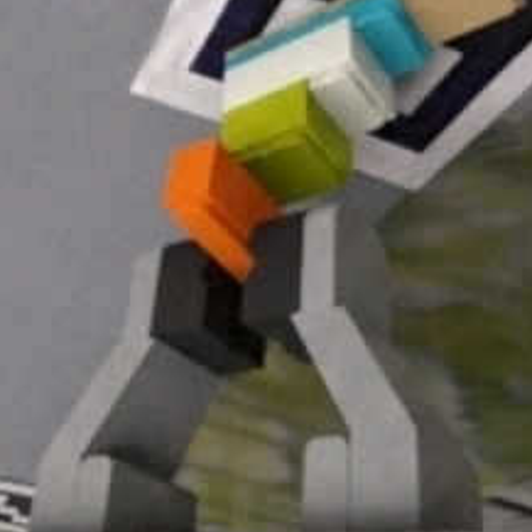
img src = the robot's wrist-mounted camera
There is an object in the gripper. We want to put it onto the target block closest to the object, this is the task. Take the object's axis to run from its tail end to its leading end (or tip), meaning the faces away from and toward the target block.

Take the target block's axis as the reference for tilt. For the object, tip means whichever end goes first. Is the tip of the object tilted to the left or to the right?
The tip is tilted to the right.

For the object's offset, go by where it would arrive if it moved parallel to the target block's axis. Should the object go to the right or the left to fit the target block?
It should go to the right.

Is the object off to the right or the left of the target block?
It's off to the left.

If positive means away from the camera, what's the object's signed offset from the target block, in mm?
+1.5 mm

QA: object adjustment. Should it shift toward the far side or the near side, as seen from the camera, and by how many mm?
Near side, 1.5 mm

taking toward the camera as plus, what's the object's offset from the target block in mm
-1.5 mm
